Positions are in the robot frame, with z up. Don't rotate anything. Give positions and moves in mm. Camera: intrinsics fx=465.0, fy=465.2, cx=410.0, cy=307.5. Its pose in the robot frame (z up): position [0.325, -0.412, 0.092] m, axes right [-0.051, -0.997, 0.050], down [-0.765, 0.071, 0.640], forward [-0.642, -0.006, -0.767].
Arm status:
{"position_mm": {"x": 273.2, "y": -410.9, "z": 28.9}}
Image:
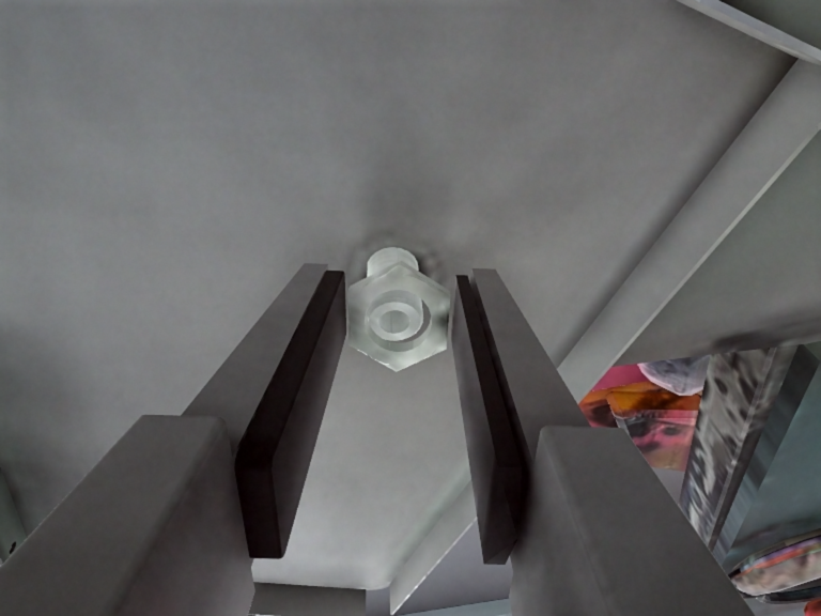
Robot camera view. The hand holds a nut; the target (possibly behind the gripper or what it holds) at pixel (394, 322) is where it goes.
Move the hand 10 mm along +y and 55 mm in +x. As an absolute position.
{"x": 328.2, "y": -400.9, "z": 28.9}

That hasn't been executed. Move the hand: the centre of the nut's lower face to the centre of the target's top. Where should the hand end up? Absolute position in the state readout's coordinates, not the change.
{"x": 268.5, "y": -409.9, "z": 25.8}
